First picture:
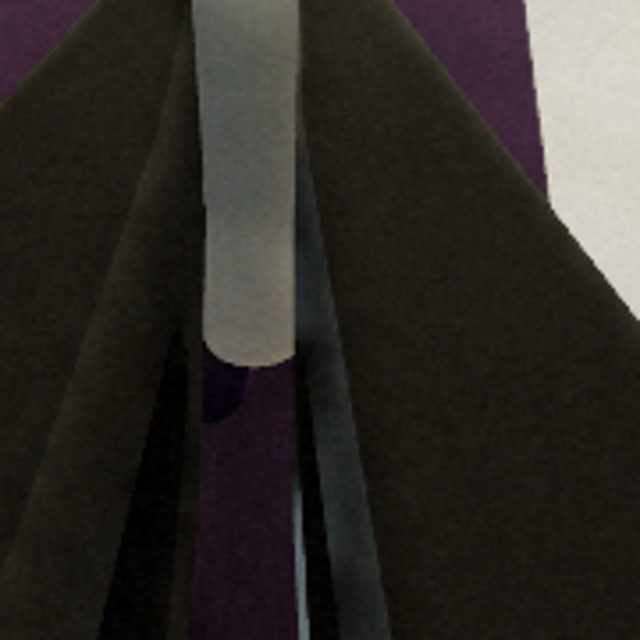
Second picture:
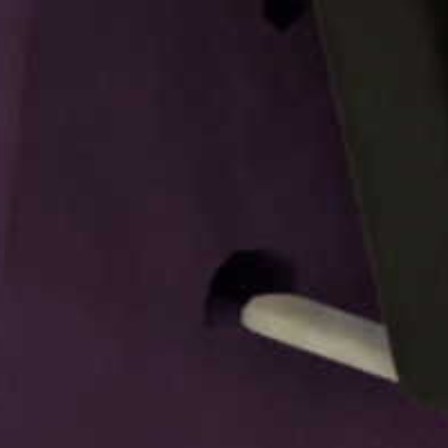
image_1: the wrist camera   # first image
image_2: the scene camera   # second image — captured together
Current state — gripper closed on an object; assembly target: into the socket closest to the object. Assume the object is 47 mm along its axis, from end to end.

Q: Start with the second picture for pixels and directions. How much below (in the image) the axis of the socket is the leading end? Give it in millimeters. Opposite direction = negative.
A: 1.1
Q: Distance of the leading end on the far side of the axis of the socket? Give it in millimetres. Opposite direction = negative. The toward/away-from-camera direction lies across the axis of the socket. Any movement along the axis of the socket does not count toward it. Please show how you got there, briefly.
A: The second picture: leading end at x=251, y=301, socket at x=252, y=286
The first picture: leading end at x=254, y=363, socket at x=178, y=383
Let g be the gap along the axis, d the offset away from the second picture's camera, and s the offset downward in the second picture
s ≈ 1.1 mm
In the second picture it looks 0.2 mm out along the axis: 0.77 g + 0.63 d = 0.2
In the first picture it looks 4.5 mm across the axis (right is positive): -0.98 d + 0.2 s = 4.5
Solving: g = 3.8 mm, d = -4.4 mm
Answer: -4.4
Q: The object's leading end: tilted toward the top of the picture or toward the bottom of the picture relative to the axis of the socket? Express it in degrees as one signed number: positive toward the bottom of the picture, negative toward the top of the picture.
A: -3
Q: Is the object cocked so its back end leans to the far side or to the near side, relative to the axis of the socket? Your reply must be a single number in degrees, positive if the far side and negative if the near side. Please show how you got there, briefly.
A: If it were straight, the object would be seen about 51° from end-on
It's seen about 60° from end-on
Its back end leans 60 - 51 = 9° to the far side, so its leading end points to the near side
Answer: 9
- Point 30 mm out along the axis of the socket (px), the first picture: x=222, y=70
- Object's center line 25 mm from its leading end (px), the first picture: x=245, y=62
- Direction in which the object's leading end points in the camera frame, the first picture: [0.04, 0.62, 0.78]
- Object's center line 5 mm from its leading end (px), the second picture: x=310, y=322
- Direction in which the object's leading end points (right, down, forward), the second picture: [-0.82, -0.29, 0.50]
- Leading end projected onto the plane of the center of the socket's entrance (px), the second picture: x=210, y=289
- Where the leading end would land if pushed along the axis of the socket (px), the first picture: x=247, y=391
